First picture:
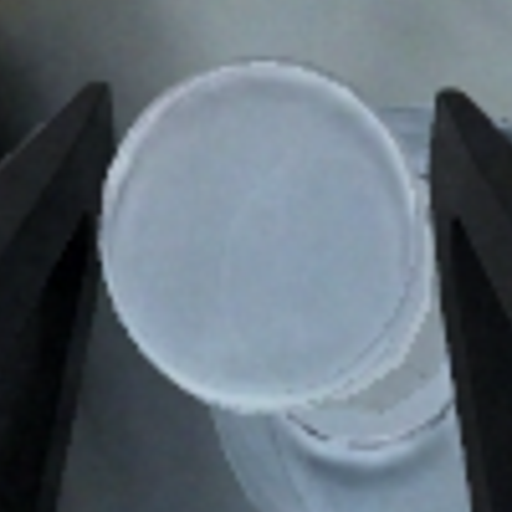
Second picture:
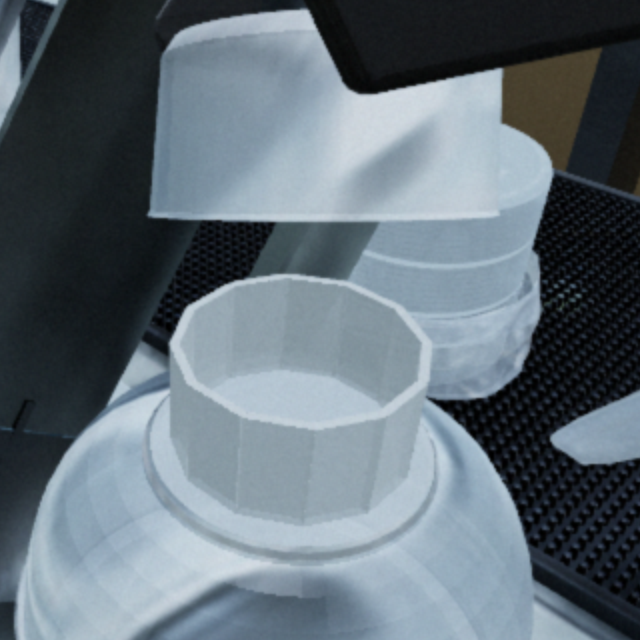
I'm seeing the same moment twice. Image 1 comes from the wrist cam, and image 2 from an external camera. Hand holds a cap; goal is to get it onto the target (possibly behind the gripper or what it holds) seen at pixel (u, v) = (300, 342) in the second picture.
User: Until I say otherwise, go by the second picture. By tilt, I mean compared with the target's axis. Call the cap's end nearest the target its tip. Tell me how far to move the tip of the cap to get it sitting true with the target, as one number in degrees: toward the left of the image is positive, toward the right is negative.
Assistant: 4.3°

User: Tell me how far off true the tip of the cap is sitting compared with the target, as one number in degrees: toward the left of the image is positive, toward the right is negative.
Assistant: -4.3°

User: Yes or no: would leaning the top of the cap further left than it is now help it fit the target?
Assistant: no

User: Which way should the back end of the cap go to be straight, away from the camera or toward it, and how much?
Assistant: Toward the camera, 26.0 degrees.
